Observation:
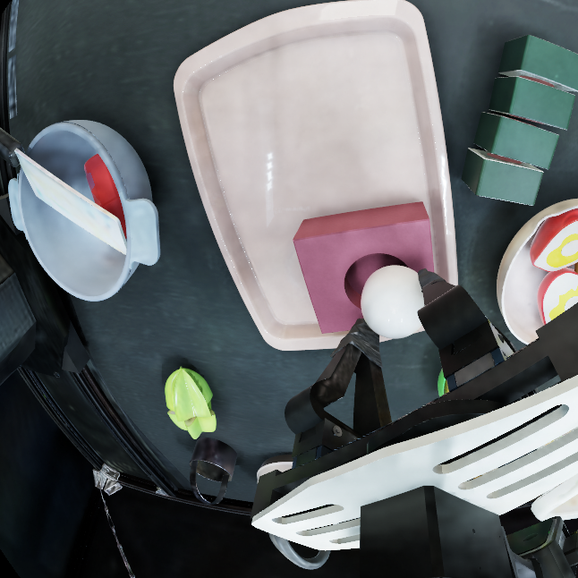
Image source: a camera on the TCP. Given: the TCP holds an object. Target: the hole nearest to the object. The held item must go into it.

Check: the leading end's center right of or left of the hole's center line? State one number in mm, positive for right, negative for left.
9.5

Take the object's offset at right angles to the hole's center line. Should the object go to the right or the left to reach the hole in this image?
The left

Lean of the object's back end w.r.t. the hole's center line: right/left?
Left

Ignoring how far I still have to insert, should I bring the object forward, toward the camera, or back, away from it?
I should bring it forward.

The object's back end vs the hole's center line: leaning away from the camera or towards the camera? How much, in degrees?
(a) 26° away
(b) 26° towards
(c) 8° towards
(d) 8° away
c

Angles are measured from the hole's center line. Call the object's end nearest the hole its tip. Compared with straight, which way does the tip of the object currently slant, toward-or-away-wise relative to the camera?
Away from the camera

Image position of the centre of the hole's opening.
(379, 284)

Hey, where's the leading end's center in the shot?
(396, 296)

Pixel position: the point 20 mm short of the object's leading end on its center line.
(393, 312)

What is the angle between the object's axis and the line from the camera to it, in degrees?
26

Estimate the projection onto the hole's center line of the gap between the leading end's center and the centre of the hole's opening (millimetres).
6.6

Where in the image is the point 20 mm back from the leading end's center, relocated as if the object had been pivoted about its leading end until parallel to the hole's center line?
(398, 317)

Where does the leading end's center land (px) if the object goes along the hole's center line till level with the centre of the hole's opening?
(395, 289)

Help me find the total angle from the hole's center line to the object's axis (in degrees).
10
